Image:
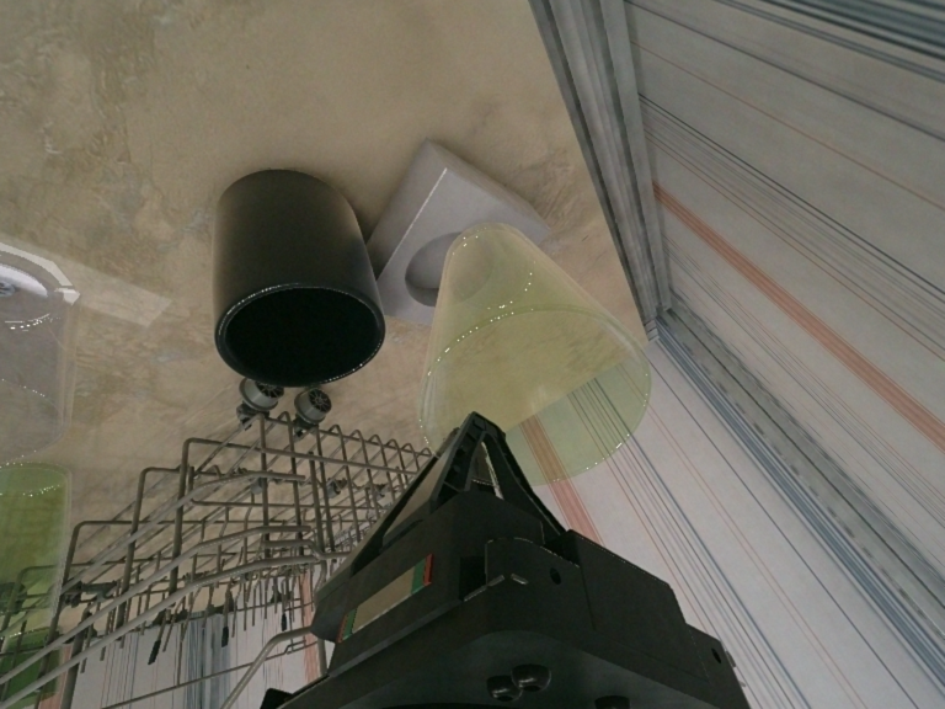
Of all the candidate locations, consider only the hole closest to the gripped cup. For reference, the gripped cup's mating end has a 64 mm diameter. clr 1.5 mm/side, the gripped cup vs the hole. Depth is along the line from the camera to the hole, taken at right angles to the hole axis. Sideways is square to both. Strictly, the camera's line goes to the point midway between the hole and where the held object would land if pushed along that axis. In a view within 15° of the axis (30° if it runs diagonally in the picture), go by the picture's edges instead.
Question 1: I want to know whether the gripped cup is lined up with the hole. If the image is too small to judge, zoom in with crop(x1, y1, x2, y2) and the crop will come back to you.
crop(300, 110, 780, 590)
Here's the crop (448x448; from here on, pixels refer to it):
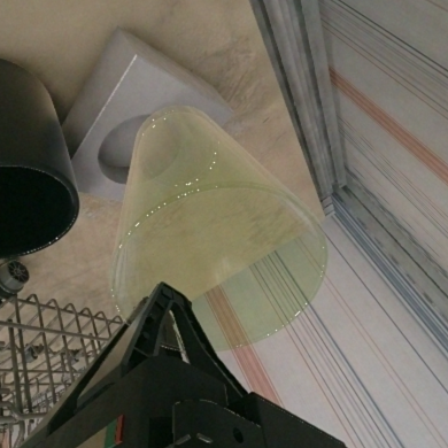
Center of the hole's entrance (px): (140, 152)
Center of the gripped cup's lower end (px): (177, 149)
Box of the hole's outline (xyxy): [97, 114, 181, 184]
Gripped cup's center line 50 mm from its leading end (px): (187, 178)
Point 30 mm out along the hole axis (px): (154, 179)
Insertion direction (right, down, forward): [-0.35, -0.76, 0.54]
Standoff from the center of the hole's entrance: 22.1 mm
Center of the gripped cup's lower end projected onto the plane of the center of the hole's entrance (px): (166, 130)
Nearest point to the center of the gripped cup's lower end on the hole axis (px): (150, 171)
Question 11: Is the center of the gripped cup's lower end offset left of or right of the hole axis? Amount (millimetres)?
Right, 24.8 mm
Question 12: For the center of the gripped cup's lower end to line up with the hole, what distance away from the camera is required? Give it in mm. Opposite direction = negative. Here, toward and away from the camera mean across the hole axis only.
7.0
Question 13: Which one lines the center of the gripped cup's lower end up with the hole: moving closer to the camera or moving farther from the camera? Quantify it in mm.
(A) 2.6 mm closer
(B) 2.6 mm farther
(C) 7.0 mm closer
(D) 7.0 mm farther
D
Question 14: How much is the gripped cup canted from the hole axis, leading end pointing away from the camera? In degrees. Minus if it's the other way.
26
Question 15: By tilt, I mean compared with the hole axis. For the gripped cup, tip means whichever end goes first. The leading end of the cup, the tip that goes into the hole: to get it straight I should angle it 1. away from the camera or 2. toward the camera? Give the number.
2
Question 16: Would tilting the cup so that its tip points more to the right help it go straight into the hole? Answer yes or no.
no
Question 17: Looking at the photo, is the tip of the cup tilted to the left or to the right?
To the right.
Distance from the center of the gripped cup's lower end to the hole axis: 25.8 mm
